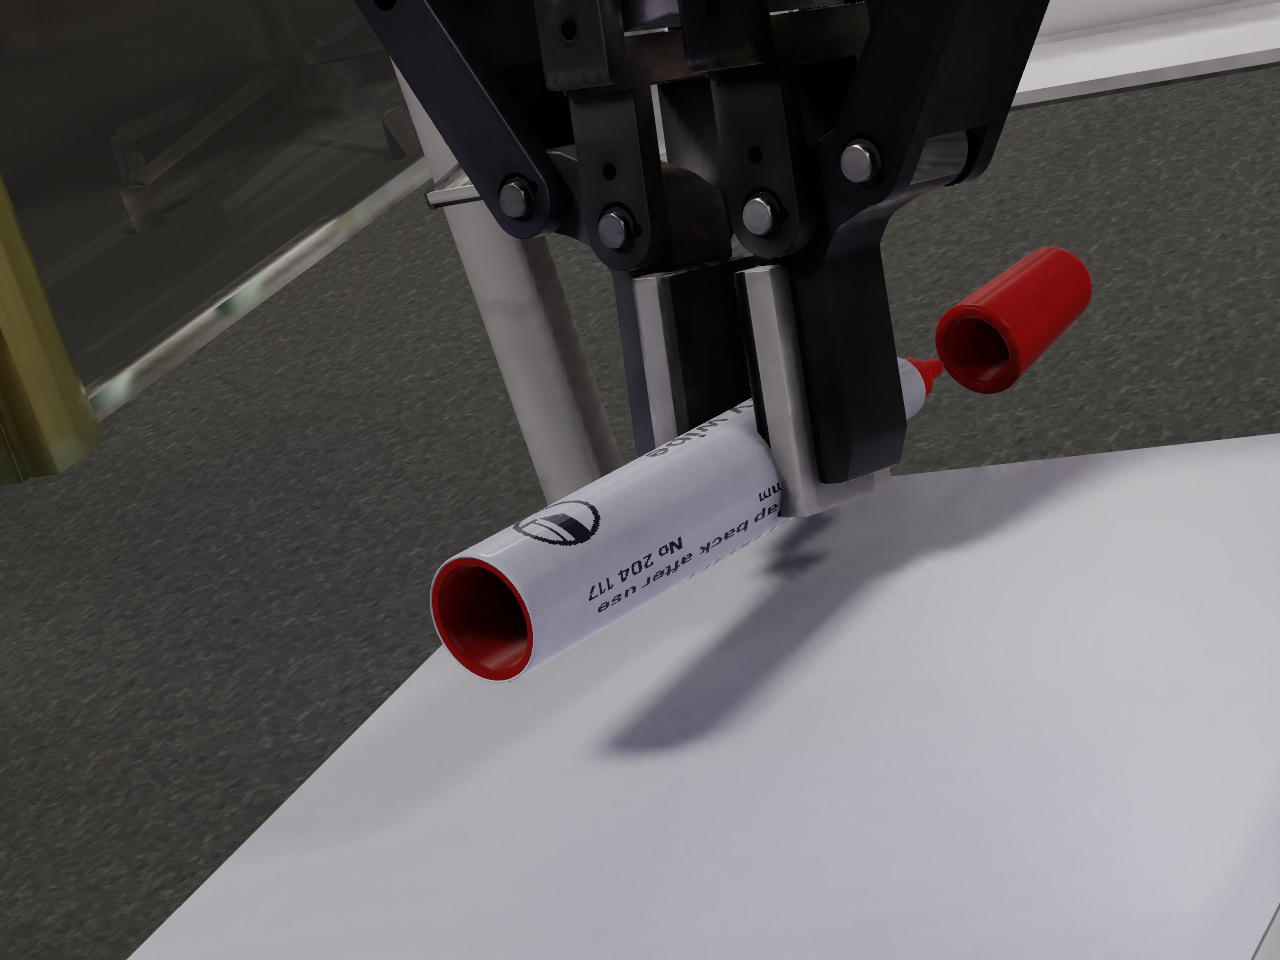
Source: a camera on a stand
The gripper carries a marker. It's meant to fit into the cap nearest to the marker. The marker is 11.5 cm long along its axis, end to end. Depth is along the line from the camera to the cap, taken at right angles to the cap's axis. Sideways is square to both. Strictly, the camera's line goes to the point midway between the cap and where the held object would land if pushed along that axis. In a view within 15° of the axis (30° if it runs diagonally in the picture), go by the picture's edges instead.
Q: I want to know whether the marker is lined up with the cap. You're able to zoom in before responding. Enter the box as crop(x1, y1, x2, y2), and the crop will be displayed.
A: crop(890, 250, 1040, 400)
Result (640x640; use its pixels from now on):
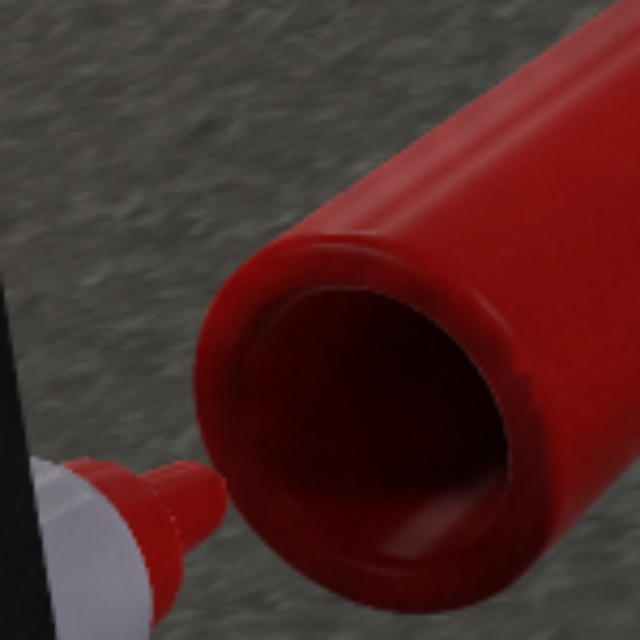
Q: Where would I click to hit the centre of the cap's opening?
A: (367, 432)
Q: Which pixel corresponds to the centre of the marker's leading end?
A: (224, 480)
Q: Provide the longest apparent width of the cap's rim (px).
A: 304
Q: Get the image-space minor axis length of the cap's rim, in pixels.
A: 234
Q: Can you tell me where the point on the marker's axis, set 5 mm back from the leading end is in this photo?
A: (151, 521)
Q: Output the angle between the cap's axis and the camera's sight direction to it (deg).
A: 39.7
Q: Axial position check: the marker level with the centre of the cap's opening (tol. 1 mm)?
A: no
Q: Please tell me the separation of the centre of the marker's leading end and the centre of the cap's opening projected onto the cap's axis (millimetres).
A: 10
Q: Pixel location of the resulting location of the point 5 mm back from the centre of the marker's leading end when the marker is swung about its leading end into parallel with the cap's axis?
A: (157, 536)
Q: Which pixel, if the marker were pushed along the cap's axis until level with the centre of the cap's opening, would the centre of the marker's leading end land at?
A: (355, 369)
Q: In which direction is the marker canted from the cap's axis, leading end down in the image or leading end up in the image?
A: down
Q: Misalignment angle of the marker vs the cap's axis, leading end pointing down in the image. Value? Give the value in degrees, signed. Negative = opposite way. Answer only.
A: 6.8
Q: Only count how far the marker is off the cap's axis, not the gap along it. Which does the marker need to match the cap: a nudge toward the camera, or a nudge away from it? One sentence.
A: It needs a nudge away from the camera.
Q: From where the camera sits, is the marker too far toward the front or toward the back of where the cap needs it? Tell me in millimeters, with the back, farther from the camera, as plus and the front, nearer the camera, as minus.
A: -2 mm
